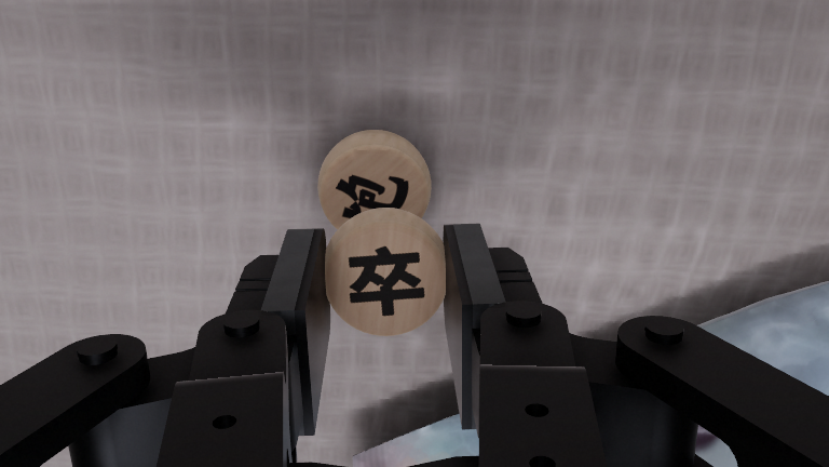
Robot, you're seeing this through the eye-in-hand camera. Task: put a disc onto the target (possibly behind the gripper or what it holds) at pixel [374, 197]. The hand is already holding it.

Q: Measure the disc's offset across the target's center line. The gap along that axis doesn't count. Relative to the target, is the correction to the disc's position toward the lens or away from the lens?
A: Toward the lens

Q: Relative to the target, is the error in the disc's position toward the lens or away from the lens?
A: Away from the lens

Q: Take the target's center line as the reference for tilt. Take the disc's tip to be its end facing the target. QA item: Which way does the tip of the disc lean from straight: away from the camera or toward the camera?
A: The tip leans 10° away from the camera.

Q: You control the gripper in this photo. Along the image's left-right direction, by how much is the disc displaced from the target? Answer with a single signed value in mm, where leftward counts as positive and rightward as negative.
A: -3 mm
